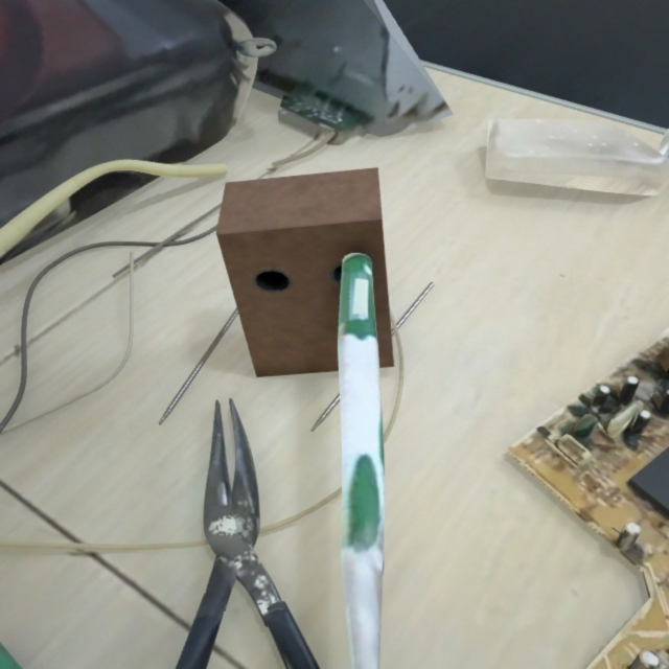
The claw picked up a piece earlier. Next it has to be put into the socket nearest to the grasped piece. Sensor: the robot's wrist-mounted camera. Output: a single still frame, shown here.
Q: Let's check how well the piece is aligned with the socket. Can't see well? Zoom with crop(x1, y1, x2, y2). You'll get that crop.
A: crop(250, 200, 410, 360)
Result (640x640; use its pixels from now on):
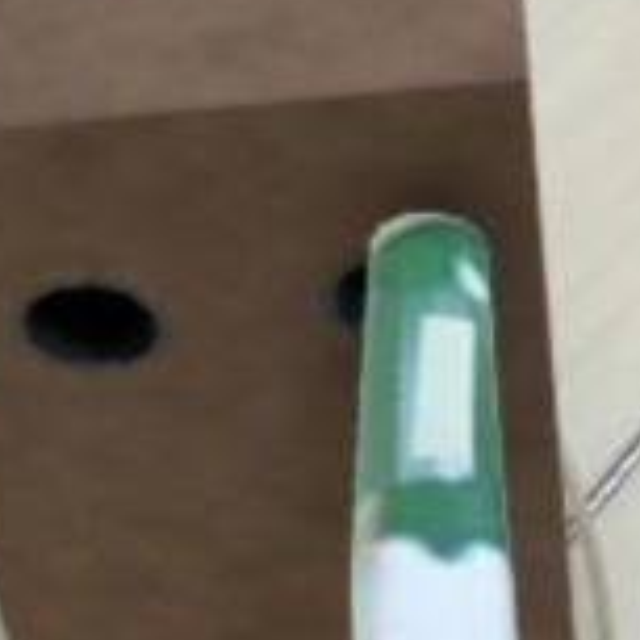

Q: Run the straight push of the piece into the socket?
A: No. Swing the piece's rear end 7° to the near side, pivoting on its leading end. Move the piece 2.8 mm left and 8.3 mm to the far side. Then push it straight in.
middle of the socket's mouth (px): [401, 300]
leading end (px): [429, 245]
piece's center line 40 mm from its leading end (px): [436, 582]
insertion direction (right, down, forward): [0.00, -0.70, 0.71]
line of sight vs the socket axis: 40°
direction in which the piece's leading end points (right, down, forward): [0.00, -0.78, 0.62]
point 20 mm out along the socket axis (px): [404, 439]
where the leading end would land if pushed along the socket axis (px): [428, 231]
